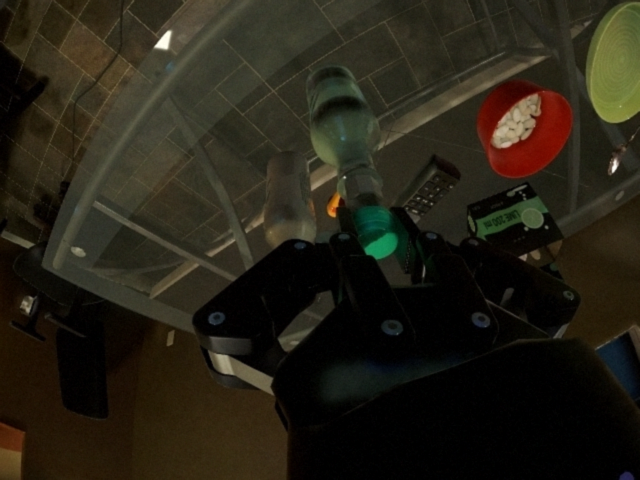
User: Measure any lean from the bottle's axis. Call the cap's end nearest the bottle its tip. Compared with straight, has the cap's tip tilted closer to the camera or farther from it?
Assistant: Farther from the camera.
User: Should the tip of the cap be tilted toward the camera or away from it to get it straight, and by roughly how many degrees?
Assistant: Toward the camera, 5°
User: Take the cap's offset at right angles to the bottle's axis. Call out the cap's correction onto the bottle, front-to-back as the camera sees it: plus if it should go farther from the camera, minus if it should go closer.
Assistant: -9.9 mm
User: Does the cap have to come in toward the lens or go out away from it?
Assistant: in
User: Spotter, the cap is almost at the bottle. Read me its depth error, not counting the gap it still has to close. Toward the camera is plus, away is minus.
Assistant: -9.9 mm
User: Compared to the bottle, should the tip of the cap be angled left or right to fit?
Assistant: Left.
